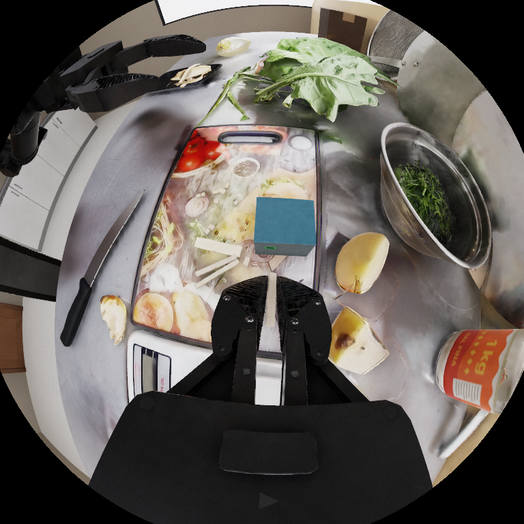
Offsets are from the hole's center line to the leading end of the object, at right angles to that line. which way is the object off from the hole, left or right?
right
